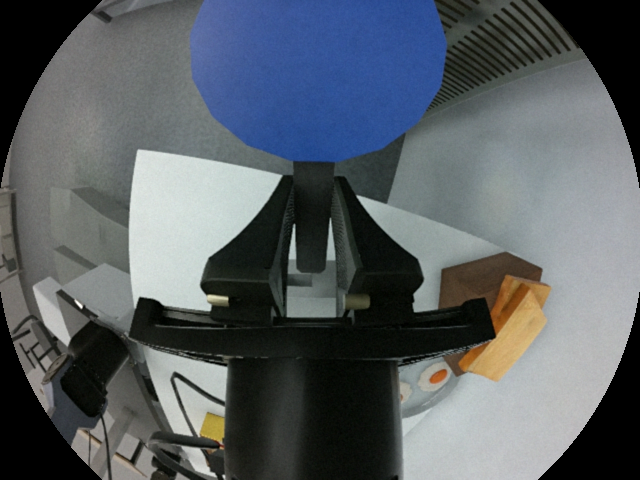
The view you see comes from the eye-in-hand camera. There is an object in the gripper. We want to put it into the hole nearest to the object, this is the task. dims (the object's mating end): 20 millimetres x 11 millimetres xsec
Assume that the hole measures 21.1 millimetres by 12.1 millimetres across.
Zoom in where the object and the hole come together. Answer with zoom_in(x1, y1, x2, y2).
zoom_in(230, 180, 370, 320)
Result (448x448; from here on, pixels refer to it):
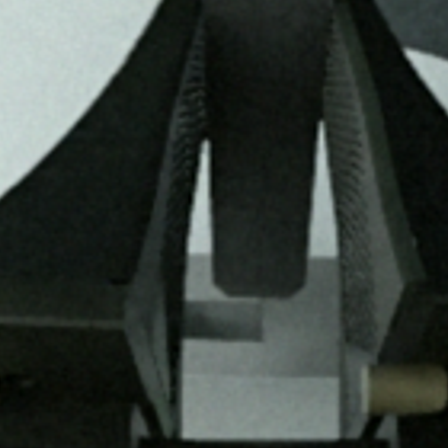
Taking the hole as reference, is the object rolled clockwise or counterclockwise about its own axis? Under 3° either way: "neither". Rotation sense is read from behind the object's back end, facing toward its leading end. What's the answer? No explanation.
neither
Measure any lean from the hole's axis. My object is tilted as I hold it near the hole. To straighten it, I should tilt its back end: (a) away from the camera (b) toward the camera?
b
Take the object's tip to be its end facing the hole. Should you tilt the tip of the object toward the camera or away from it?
away
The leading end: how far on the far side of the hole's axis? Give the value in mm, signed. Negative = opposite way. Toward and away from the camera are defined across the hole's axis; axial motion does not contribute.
-2.1
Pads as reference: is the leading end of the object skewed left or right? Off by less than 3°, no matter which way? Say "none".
none
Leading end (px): [258, 290]
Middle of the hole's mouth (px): [222, 320]
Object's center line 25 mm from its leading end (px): [260, 209]
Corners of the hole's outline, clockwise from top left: [181, 299], [266, 301], [266, 342], [177, 339]
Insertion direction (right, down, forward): [-0.06, 0.71, 0.70]
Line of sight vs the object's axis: 41°
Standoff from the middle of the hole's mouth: 15.0 mm
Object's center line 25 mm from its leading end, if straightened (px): [263, 214]
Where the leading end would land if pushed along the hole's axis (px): [256, 328]
